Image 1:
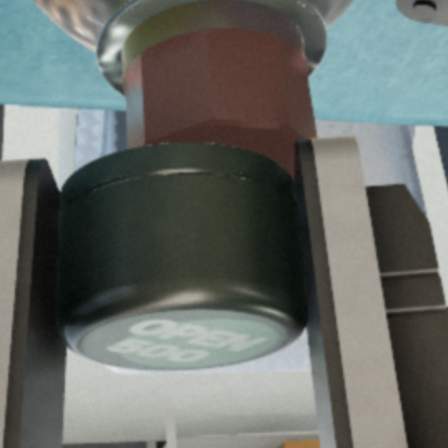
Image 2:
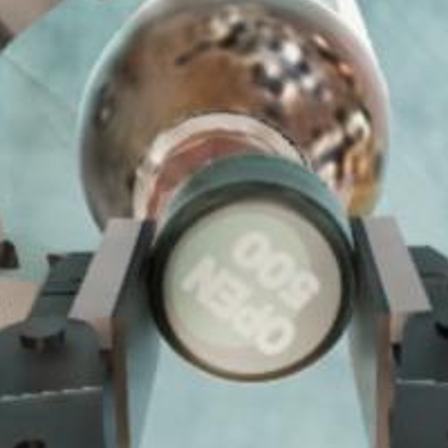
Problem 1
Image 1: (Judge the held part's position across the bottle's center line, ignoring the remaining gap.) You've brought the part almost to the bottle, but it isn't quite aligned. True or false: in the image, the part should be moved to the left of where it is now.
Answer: False
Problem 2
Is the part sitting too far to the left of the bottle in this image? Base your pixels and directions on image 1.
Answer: Yes
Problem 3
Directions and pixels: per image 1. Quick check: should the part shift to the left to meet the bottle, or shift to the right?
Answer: It should shift to the right.
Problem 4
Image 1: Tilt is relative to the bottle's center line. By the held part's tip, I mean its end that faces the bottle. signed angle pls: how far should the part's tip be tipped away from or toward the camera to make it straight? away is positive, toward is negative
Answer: +2.1°
